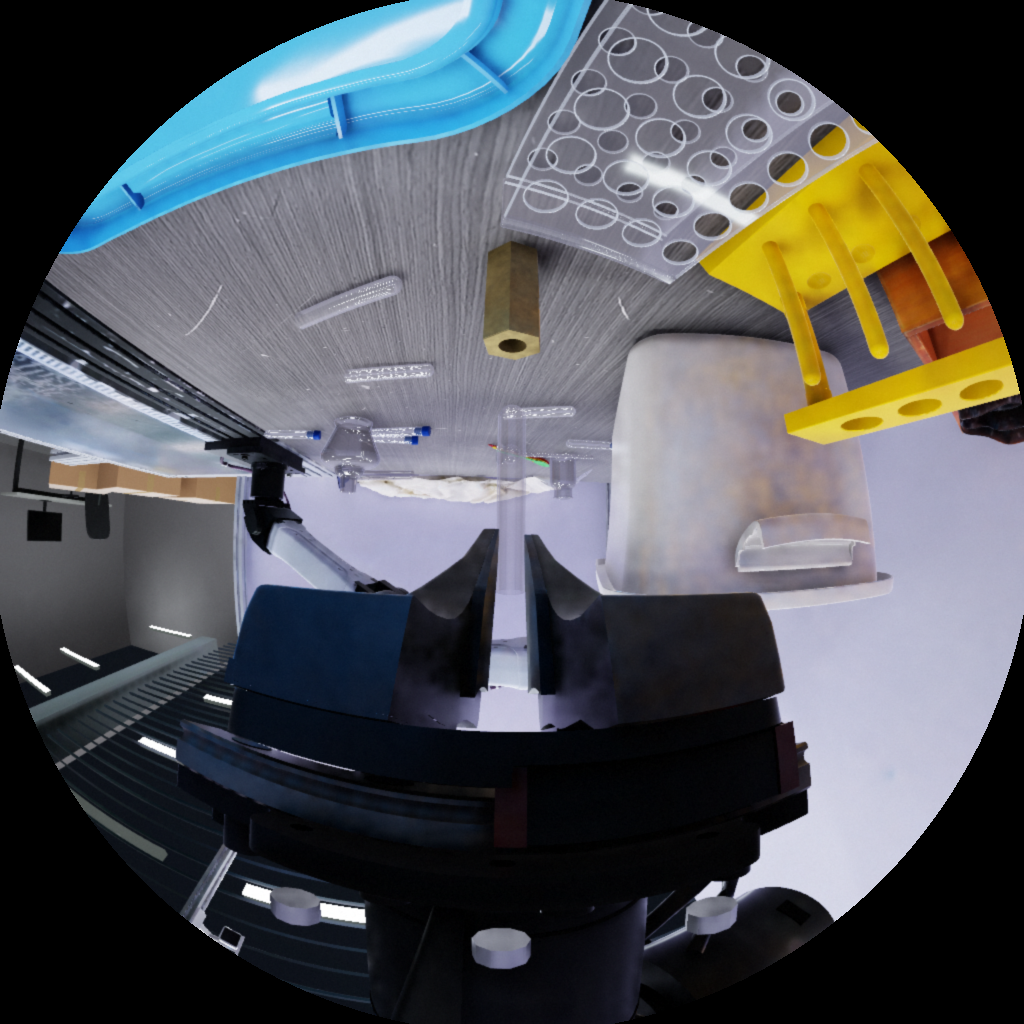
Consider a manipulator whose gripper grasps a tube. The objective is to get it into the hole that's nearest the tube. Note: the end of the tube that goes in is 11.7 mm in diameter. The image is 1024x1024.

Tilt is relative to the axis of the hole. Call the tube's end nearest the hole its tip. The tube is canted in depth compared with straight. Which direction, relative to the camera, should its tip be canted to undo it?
Away from the camera
